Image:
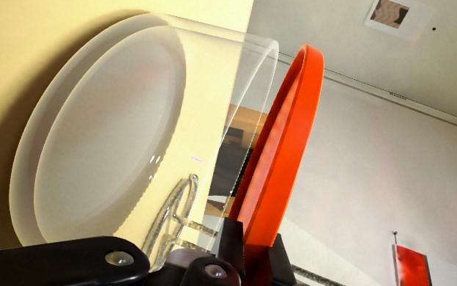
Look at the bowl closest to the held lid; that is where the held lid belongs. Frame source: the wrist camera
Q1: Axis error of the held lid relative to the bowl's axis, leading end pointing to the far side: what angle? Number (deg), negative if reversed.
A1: -5

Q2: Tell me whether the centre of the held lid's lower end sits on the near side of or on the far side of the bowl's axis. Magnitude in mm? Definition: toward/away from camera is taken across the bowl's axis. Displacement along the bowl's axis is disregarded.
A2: Unclear from this view: somewhere between 14.0 mm to the near side and 12.0 mm to the far side. A closer look or another angle would help.

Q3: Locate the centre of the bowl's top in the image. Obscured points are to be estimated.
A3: (232,170)

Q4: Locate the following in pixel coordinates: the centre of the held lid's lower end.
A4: (251,172)

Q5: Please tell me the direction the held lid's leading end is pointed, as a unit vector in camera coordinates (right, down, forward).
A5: [-0.93, -0.37, -0.05]

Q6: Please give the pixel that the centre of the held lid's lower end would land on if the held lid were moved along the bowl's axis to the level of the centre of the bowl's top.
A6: (235,165)

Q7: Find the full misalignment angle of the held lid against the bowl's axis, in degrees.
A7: 5°
